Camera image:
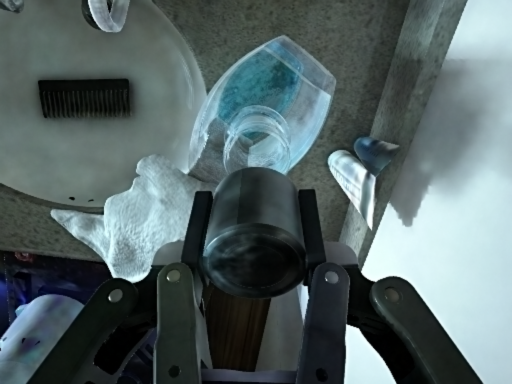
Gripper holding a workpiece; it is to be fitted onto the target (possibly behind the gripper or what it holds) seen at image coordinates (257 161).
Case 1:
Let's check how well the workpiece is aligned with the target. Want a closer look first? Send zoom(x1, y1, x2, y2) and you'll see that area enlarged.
zoom(140, 70, 370, 300)
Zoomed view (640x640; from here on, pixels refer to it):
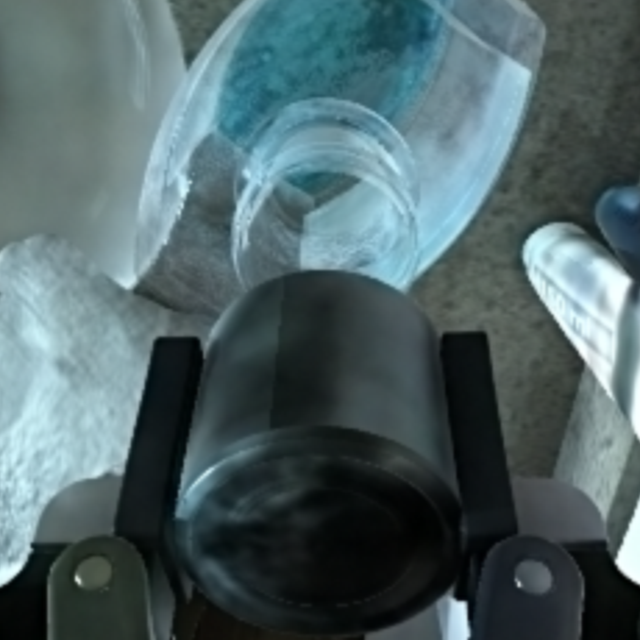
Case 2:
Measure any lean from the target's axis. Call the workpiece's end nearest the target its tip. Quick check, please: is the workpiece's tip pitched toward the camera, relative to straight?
Yes
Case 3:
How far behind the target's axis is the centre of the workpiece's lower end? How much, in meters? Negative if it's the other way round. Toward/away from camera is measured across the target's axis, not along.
+0.0171
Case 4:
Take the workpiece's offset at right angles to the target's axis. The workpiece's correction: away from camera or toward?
Toward the camera.
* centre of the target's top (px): [326, 253]
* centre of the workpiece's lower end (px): [325, 370]
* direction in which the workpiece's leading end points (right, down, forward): [0.02, -0.56, 0.83]
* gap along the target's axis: 0.0140 m
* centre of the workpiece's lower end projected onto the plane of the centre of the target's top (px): [325, 336]
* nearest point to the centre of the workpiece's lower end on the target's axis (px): [326, 281]
